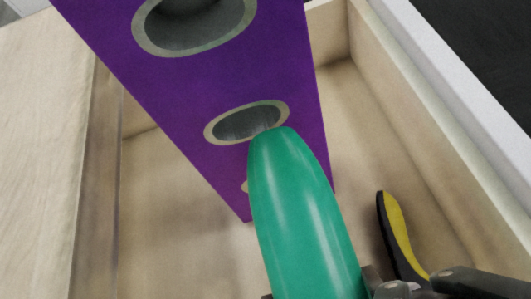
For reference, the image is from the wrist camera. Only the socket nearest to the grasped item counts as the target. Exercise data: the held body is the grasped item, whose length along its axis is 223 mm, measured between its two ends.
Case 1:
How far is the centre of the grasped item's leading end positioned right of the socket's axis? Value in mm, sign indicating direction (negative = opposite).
+12.3
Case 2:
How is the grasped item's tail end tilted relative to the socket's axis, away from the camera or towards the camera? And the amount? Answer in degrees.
Away, 10°
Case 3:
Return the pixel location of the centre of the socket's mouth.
(246, 123)
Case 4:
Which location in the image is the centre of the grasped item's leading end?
(270, 132)
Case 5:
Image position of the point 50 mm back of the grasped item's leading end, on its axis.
(294, 212)
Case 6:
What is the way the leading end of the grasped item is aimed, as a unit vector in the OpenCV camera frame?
[-0.25, -0.87, 0.42]
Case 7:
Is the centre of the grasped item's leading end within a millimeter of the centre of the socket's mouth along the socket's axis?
No
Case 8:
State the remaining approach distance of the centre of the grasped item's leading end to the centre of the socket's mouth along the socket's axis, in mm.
10.4 mm
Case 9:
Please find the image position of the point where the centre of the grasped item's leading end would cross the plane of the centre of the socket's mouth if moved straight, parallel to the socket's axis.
(266, 119)
